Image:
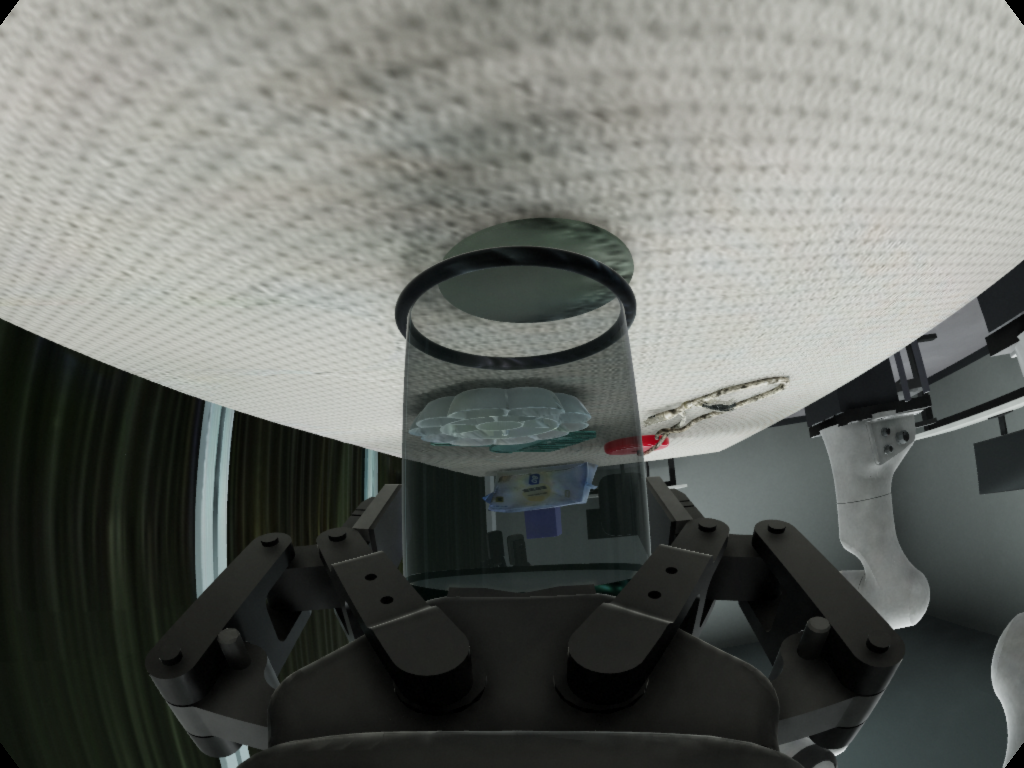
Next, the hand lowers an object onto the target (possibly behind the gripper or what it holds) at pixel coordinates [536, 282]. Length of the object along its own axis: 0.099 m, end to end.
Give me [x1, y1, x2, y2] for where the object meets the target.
[290, 130, 790, 630]
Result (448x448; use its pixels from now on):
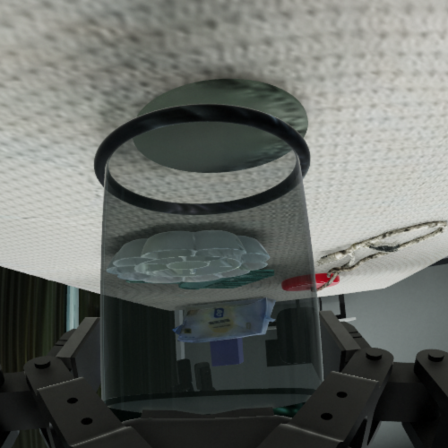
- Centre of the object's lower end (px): (201, 164)
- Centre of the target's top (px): (220, 136)
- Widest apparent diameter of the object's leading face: 208 px
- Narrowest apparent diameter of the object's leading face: 104 px
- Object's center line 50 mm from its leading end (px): (206, 280)
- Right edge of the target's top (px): (307, 132)
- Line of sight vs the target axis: 60°
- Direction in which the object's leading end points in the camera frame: [-0.04, -0.94, 0.34]
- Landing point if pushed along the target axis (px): (199, 137)
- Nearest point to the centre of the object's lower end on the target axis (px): (223, 163)

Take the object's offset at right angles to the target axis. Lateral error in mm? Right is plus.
-9 mm

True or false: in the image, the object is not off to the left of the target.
False

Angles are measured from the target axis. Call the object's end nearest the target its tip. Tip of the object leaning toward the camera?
No

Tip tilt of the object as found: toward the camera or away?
As found, the tip is tilted 3° away from the camera.

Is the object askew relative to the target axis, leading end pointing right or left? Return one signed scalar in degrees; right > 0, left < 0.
1

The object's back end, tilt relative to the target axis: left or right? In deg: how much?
Left, 1°
